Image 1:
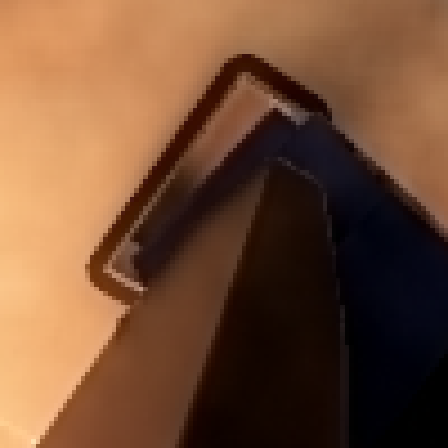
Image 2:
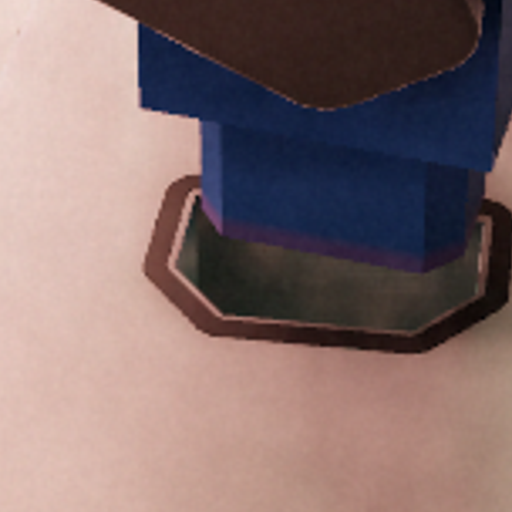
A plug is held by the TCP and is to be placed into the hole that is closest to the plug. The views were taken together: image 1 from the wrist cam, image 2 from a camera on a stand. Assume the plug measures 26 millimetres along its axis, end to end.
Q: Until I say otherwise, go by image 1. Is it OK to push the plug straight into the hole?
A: Yes. It's lined up and straight, so guide it straight in.
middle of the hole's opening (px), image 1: (226, 203)
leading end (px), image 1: (237, 212)
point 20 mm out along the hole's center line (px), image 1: (299, 306)
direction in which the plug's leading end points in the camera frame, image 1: [-0.25, -0.27, 0.93]
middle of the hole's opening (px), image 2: (329, 262)
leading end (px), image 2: (339, 211)
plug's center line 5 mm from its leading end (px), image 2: (341, 146)
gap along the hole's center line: 4 mm
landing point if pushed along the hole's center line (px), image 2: (338, 257)
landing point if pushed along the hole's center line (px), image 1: (225, 195)
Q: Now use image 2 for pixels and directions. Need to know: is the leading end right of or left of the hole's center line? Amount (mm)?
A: 1 mm right
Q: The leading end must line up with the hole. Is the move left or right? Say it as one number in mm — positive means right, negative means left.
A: -1
